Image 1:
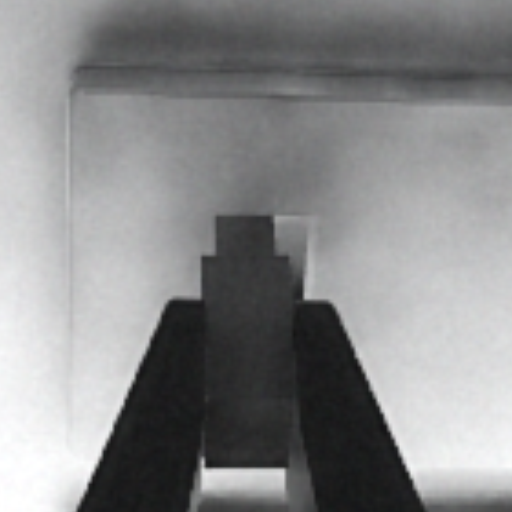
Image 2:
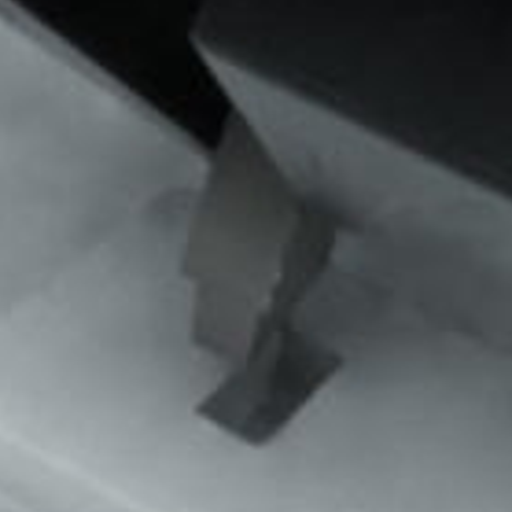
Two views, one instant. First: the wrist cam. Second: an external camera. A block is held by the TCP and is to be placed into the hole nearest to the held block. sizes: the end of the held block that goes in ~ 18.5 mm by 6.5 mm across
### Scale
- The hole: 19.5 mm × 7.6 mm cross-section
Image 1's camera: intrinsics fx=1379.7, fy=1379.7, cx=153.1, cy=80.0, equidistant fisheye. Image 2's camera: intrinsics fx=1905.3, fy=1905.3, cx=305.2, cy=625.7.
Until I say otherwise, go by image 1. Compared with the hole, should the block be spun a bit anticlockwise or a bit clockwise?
clockwise
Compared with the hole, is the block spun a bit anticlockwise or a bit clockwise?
anticlockwise
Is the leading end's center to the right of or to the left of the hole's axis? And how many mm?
left, 4.4 mm
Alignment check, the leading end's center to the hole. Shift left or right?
right
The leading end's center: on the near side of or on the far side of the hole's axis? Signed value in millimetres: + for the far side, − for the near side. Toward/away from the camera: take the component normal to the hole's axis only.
-4.6
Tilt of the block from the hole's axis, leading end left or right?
right
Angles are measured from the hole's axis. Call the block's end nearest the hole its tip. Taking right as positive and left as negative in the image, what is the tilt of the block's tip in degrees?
2°
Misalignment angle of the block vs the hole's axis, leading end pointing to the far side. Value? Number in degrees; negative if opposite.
-12
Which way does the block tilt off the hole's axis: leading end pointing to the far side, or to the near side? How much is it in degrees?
near side, 12°
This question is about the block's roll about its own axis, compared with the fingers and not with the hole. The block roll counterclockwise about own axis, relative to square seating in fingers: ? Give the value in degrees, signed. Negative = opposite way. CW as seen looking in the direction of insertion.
+2
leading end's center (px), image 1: (243, 281)
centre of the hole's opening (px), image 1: (282, 291)
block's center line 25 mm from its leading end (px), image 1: (248, 429)
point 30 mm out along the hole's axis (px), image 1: (299, 420)
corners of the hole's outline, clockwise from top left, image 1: (255, 215), (319, 217), (307, 363), (246, 361)
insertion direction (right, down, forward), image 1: [0.03, -0.29, 0.96]
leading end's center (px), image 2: (261, 299)
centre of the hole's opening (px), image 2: (273, 383)
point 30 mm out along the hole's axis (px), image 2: (354, 122)
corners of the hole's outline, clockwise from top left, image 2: (193, 410), (285, 325), (348, 358), (260, 446)
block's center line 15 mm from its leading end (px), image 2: (283, 186)
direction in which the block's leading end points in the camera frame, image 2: [-0.15, 0.57, 0.80]
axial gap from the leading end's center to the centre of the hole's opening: 5.6 mm
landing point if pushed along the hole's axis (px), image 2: (248, 344)
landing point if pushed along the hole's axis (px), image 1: (242, 261)
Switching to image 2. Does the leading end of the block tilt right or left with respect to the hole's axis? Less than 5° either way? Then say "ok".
ok
